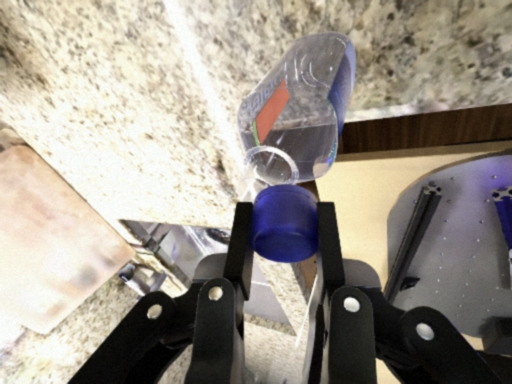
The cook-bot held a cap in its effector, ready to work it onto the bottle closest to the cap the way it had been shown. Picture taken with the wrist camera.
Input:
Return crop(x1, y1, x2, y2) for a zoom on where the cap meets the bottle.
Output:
crop(170, 90, 380, 300)
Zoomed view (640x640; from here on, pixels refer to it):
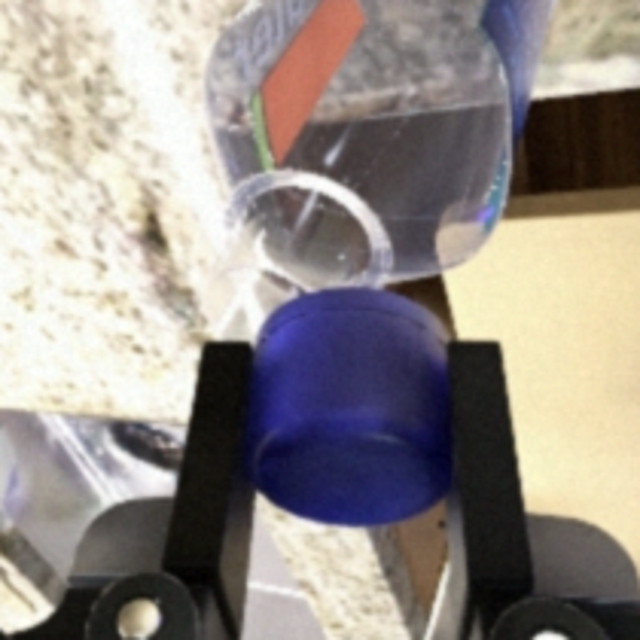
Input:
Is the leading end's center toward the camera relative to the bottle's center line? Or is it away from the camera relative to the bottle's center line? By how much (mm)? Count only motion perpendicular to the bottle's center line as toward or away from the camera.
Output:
toward, 6 mm
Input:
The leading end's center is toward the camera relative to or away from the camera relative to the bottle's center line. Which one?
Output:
toward
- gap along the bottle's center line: 5 mm
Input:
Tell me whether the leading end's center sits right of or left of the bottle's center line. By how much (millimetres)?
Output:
right, 15 mm
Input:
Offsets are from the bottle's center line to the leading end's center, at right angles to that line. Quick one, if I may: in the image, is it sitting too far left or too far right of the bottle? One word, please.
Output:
right
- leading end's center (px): x=352, y=352
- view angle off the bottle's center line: 50.4°
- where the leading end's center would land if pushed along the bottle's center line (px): x=360, y=331
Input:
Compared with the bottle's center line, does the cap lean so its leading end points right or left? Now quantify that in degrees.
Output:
left, 15.2°
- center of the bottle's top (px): x=267, y=317
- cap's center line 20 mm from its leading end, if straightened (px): x=312, y=454
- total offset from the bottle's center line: 16 mm
